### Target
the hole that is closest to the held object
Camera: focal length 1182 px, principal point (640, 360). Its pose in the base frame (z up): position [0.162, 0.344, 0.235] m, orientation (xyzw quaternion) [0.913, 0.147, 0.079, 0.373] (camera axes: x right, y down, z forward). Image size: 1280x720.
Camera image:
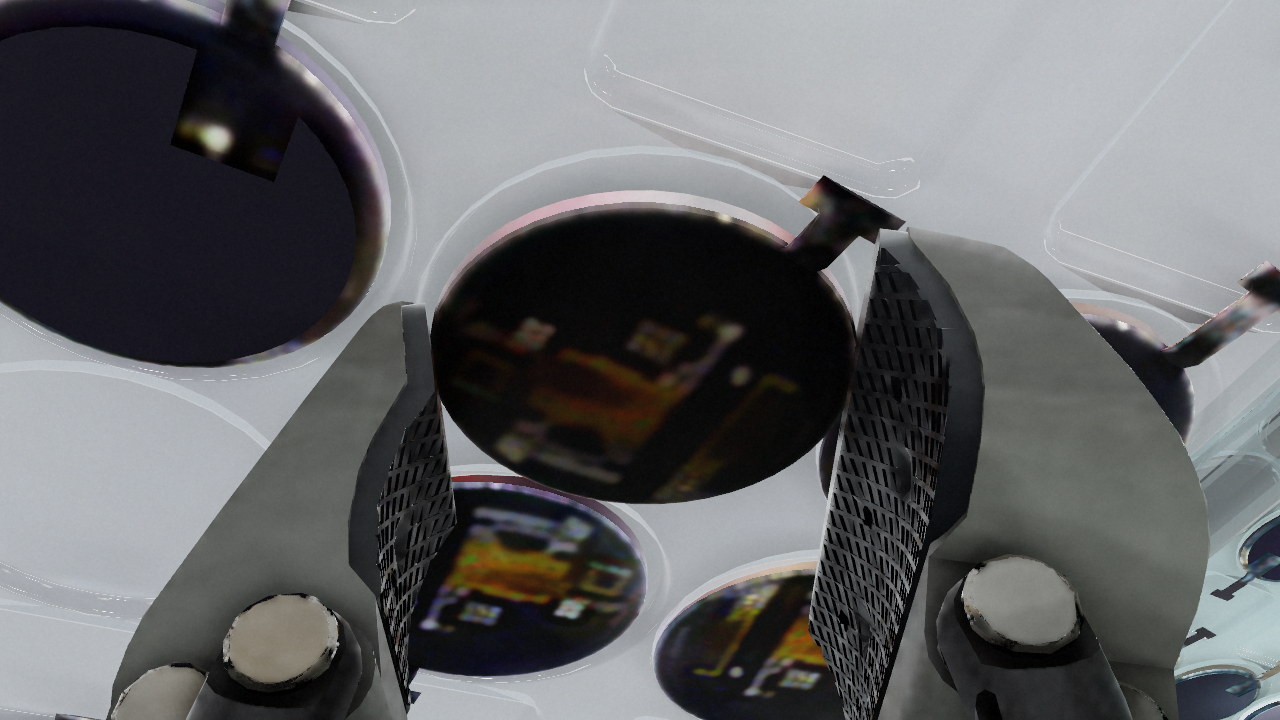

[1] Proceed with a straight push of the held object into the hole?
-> No. Tilt the held object's tail end 3° to the right, pivoting on its leading end. Move the held object 0.0007 m nearer to the camera. Then guide it straight in.

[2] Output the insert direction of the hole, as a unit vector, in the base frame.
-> [0.00, 0.00, -1.00]

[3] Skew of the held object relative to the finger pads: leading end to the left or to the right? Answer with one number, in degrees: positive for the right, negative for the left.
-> 1

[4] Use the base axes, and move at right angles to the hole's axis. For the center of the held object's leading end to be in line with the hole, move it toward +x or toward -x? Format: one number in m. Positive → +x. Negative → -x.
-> -0.0004

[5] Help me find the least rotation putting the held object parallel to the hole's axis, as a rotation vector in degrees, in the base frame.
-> [-2, 3, 0]

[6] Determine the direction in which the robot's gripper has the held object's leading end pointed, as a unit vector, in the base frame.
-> [0.05, 0.03, -1.00]

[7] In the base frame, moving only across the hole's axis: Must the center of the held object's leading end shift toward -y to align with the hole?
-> No

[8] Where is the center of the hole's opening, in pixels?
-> (640, 334)

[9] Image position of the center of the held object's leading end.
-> (643, 355)

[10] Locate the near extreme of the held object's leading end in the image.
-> (634, 186)

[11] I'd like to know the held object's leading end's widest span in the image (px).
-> 423

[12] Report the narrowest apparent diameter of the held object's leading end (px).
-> 298

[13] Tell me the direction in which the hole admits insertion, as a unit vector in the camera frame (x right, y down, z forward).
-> [-0.03, -0.70, 0.71]

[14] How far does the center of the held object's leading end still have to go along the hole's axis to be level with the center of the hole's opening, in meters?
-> 0.0025 m

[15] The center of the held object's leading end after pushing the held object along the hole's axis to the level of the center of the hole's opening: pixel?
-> (642, 339)
